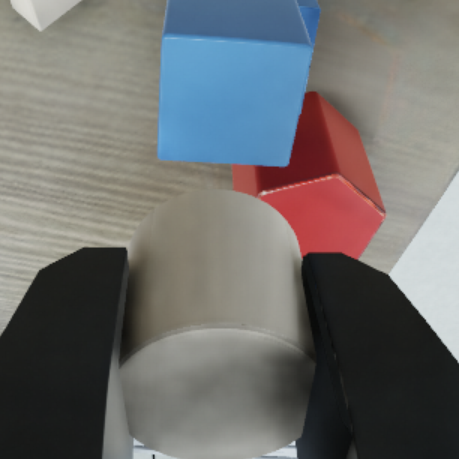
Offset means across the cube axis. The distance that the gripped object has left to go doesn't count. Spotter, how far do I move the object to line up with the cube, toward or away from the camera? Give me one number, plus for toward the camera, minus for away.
+13 mm
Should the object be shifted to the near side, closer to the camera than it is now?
Yes
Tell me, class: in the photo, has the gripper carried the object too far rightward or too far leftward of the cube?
It has carried it too far leftward.
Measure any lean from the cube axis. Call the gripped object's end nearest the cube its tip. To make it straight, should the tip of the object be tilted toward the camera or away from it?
The tip should be tilted 11° toward the camera.
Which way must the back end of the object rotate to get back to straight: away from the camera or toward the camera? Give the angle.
Away from the camera, 11°
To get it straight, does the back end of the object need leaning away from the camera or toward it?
Away from the camera
